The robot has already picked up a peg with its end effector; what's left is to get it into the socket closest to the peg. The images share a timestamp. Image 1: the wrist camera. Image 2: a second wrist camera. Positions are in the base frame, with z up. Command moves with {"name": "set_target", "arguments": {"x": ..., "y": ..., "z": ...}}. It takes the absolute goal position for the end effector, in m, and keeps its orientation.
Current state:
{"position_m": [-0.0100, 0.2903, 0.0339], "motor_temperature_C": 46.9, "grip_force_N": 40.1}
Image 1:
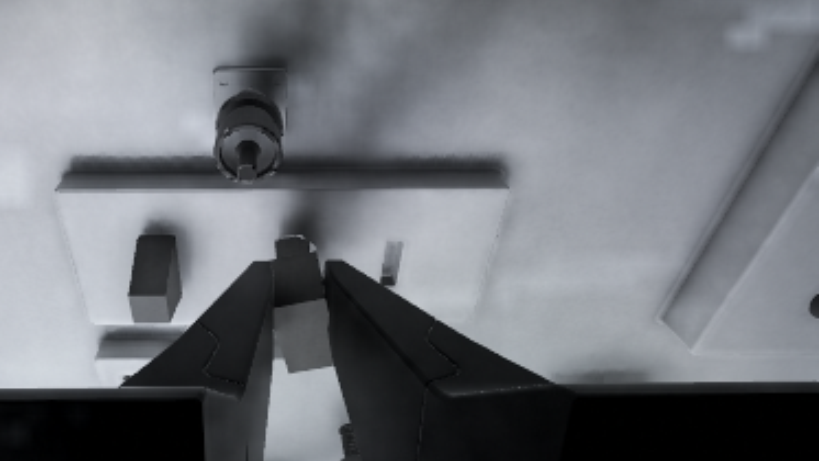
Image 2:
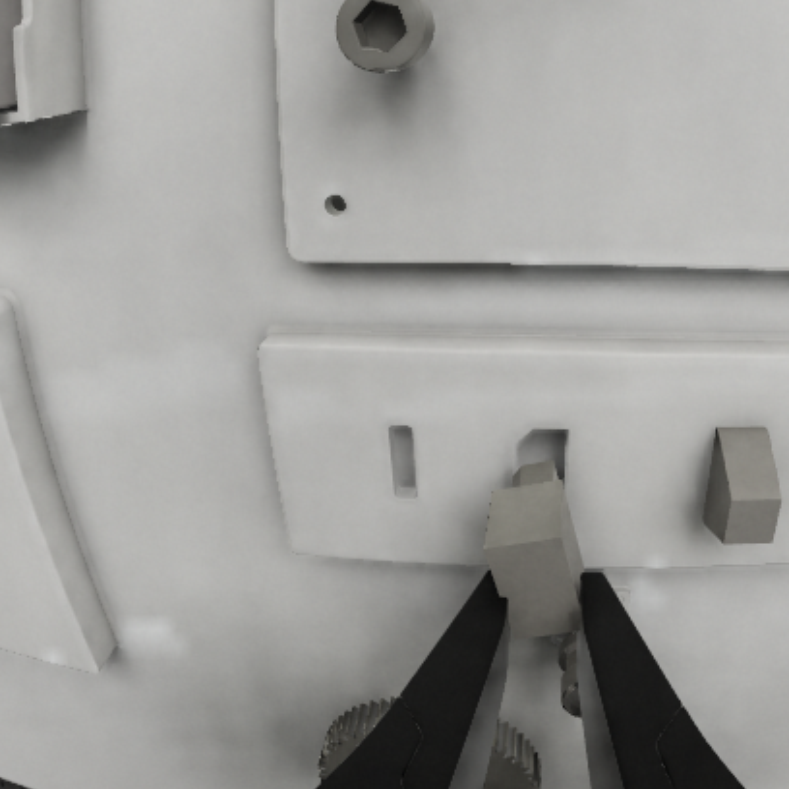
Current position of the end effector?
[-0.0100, 0.2903, 0.0339]
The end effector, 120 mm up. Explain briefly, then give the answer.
Now at [-0.0100, 0.2903, 0.0339]
Move by [0.0000, 0.0000, 0.1200]
x: -0.0100 + 0.0000 = -0.0100
y: 0.2903 + 0.0000 = 0.2903
z: 0.0339 + 0.1200 = 0.1539
Answer: {"name": "set_target", "arguments": {"x": -0.0100, "y": 0.2903, "z": 0.1539}}
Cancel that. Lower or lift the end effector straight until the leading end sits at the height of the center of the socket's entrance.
{"name": "set_target", "arguments": {"x": -0.0100, "y": 0.2903, "z": 0.0300}}
